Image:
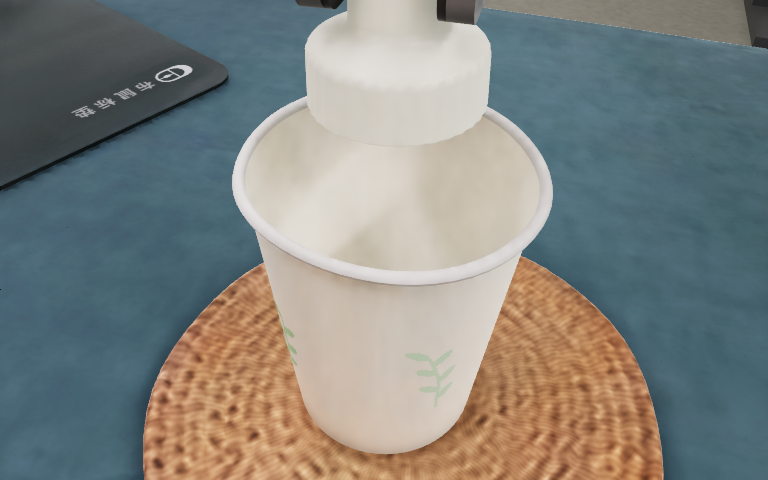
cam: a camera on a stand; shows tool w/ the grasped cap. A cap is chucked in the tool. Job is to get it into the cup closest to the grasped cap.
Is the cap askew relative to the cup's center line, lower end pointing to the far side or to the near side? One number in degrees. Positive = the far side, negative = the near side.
-1
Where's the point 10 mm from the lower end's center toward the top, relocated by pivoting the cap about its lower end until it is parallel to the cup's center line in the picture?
(398, 55)
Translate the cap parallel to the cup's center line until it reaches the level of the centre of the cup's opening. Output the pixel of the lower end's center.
(395, 153)
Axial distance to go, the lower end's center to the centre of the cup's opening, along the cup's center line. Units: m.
0.0144 m
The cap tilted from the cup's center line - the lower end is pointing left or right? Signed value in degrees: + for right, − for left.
1
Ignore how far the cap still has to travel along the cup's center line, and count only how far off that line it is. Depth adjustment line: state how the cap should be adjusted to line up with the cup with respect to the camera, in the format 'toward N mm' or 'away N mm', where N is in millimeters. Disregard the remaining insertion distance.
toward 3.2 mm
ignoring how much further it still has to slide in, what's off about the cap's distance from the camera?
it's too far
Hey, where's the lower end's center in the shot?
(397, 98)
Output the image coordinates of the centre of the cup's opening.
(395, 161)
